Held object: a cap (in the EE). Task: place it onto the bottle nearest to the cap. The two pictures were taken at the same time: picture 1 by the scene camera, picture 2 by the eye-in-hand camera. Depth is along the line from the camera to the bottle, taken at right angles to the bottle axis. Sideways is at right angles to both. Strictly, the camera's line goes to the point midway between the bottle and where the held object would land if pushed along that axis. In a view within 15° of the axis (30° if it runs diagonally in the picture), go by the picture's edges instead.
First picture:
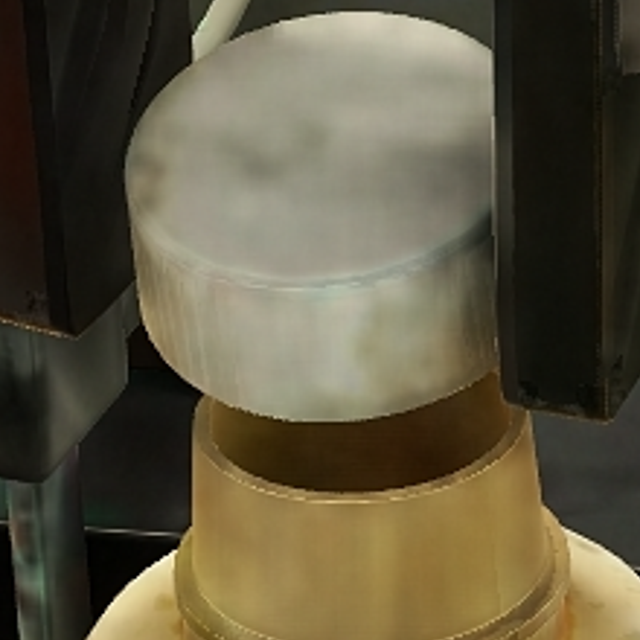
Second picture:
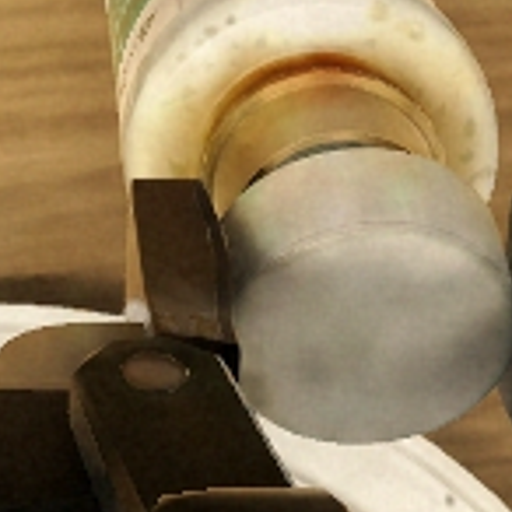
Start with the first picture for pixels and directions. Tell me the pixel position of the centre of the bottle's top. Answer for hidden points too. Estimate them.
(360, 411)
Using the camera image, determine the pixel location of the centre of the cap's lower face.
(350, 275)
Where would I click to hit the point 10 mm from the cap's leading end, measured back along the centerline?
(330, 162)
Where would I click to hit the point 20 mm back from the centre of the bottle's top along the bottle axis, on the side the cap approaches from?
(341, 141)
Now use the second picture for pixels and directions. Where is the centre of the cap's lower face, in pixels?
(350, 260)
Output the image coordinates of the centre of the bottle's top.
(341, 234)
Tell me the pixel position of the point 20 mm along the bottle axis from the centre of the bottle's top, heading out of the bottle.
(377, 330)
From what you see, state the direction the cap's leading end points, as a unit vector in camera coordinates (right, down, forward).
[0.00, -0.50, 0.87]
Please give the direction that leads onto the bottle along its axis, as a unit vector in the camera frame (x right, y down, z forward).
[0.03, -0.25, 0.97]
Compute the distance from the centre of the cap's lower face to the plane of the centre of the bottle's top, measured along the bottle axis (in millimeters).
9 mm
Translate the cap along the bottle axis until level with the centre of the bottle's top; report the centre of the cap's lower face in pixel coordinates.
(335, 219)
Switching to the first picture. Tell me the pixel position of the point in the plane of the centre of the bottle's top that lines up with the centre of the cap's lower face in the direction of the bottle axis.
(358, 397)
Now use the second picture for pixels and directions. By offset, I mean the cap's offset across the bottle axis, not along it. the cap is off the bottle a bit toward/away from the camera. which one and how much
toward, 2 mm
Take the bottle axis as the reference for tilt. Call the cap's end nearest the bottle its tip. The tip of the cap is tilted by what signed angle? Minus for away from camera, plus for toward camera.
+15°
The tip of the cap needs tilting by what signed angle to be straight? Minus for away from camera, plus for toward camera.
-15°
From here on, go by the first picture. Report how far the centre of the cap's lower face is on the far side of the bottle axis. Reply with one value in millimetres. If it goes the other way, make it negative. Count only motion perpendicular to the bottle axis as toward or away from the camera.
2
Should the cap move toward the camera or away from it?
toward
